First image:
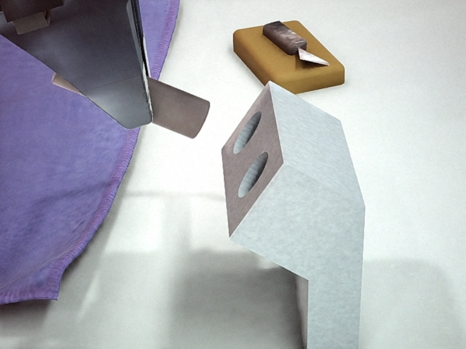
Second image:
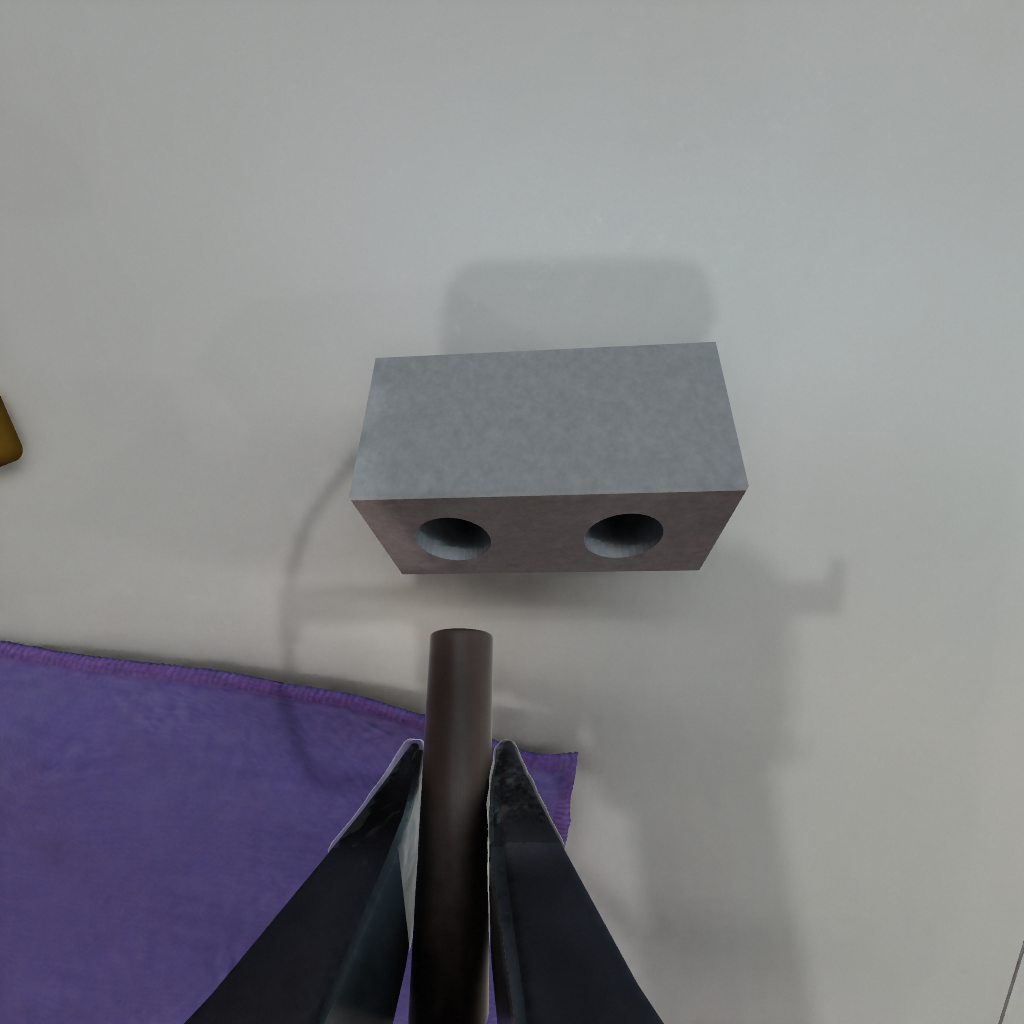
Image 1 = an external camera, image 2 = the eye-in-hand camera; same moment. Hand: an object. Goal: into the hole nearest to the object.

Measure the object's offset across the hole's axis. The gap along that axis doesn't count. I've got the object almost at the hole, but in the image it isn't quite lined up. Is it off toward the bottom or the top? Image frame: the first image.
bottom

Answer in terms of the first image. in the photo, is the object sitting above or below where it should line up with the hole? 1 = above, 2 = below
2

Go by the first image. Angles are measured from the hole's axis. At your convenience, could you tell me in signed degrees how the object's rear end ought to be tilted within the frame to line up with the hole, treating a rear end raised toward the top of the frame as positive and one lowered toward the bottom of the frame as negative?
+7°

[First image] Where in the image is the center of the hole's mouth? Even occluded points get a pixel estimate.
(247, 132)

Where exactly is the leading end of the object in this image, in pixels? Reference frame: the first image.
(201, 120)

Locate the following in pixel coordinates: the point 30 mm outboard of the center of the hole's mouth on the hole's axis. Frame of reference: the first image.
(179, 95)

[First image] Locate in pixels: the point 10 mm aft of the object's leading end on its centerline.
(177, 111)

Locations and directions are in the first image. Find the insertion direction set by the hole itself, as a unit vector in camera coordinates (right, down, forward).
[0.84, 0.45, 0.29]

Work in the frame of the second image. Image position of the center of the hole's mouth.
(453, 540)

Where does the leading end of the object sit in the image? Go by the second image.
(461, 634)

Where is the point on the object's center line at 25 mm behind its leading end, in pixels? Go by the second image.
(457, 780)

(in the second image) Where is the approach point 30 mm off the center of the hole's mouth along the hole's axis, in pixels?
(441, 695)

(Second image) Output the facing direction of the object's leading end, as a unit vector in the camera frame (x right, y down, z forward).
[0.00, -0.93, 0.37]

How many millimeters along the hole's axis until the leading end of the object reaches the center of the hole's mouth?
18.2 mm

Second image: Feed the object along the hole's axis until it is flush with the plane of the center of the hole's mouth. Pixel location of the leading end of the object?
(467, 548)

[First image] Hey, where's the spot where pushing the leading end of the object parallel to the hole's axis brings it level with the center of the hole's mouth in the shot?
(242, 142)
